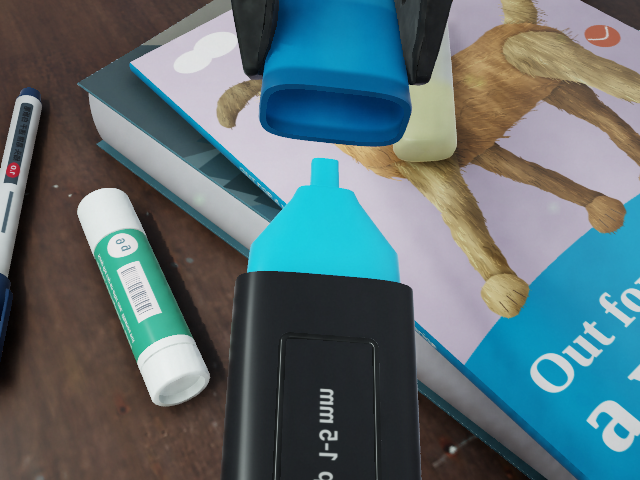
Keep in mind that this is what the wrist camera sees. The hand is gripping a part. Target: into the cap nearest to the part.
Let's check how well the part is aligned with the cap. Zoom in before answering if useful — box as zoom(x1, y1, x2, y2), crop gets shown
zoom(140, 80, 420, 360)
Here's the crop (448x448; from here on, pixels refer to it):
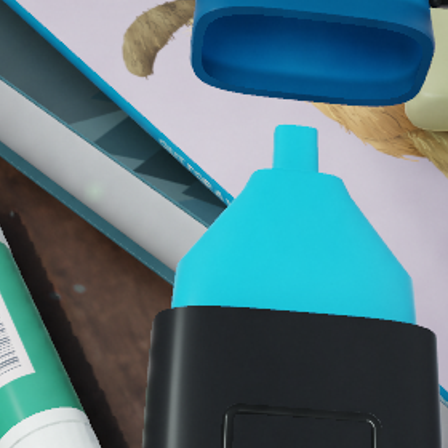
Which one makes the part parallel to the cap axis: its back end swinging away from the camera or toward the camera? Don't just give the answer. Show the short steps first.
If it were straight, the part would be seen about 47° from end-on
It's seen about 55° from end-on
Its back end leans 55 - 47 = 8° away from the camera, so its leading end points toward the camera
=> toward
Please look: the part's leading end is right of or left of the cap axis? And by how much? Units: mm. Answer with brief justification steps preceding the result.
Leading end at [295, 124], cap at [311, 58]
Gap along the axis ≈ 9.3 mm
Pushed straight in, it lands at [296, 63]
Its miss has a component of 15.4 px left
Scale that way ≈ 8.95 px/mm
Offset = 15.4 / 8.95 = 1.7 mm
=> left, 1.7 mm
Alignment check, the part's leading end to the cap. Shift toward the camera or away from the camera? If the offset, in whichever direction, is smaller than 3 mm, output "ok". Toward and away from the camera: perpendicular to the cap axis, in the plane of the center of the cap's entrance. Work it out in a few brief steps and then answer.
Leading end at [295, 124], cap at [311, 58]
Gap along the axis ≈ 9.3 mm
Pushed straight in, it lands at [296, 63]
Its miss has a component of 4.5 px away from the camera
Scale that way ≈ 6.55 px/mm
Offset = 4.5 / 6.55 = 0.7 mm
=> ok
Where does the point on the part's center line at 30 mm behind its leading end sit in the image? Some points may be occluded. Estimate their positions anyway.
[291, 386]
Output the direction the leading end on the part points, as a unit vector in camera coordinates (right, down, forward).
[0.02, -0.88, 0.48]
